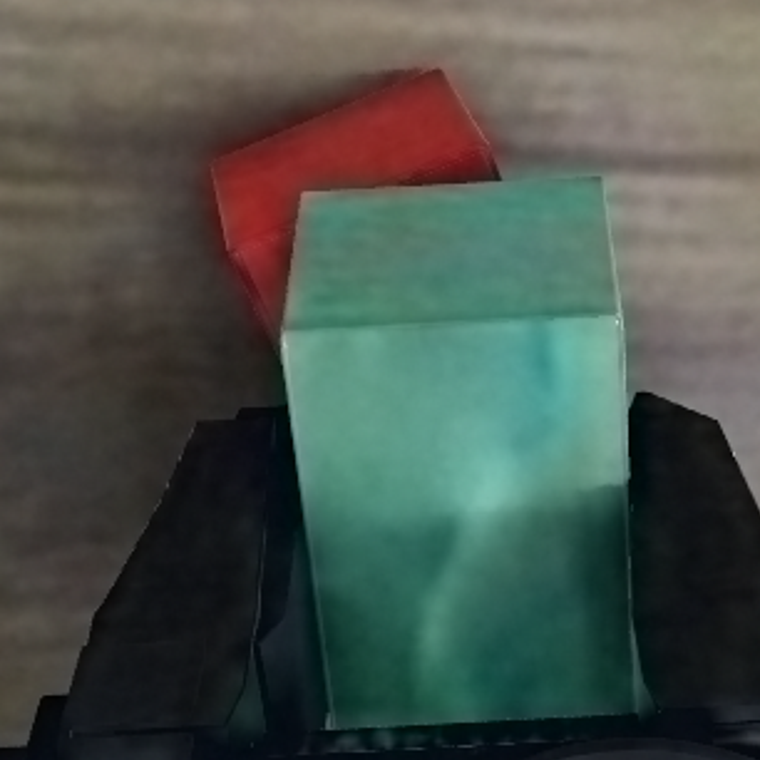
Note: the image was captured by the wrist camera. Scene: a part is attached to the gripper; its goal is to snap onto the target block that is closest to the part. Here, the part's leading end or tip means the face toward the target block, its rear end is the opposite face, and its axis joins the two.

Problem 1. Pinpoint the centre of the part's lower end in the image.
(472, 435)
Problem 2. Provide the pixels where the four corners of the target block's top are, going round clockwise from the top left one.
(224, 251), (488, 138), (669, 585), (434, 689)
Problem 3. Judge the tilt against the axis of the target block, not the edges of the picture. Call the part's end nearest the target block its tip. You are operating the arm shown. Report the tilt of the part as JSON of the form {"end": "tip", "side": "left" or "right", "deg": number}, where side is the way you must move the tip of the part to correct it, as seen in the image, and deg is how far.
{"end": "tip", "side": "left", "deg": 12}
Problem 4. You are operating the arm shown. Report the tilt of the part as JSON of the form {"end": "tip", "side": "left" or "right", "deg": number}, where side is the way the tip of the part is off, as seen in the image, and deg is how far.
{"end": "tip", "side": "right", "deg": 12}
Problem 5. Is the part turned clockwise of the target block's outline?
Yes.
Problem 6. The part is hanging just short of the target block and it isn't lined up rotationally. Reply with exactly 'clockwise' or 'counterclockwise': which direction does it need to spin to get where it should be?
counterclockwise
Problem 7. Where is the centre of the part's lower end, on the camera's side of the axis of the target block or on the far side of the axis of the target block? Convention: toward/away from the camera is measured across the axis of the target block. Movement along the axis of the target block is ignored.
camera's side
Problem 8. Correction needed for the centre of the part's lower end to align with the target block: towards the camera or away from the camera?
away
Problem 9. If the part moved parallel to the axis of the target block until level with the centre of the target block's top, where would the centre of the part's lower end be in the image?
(460, 405)
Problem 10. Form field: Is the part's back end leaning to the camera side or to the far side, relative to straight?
The back end leans 2° to the far side.
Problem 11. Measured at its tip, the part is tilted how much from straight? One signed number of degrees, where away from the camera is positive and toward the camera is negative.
-2°
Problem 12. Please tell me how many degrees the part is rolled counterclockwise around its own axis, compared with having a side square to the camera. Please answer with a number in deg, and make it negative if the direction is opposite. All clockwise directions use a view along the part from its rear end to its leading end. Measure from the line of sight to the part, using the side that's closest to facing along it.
4
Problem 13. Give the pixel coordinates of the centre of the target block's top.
(460, 428)
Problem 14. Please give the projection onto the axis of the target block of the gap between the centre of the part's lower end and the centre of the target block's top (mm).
7.7
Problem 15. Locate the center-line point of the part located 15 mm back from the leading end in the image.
(473, 515)
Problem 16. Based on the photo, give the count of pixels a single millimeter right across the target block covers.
9.1
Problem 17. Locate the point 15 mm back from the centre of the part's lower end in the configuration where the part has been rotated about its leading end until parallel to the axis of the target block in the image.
(499, 500)
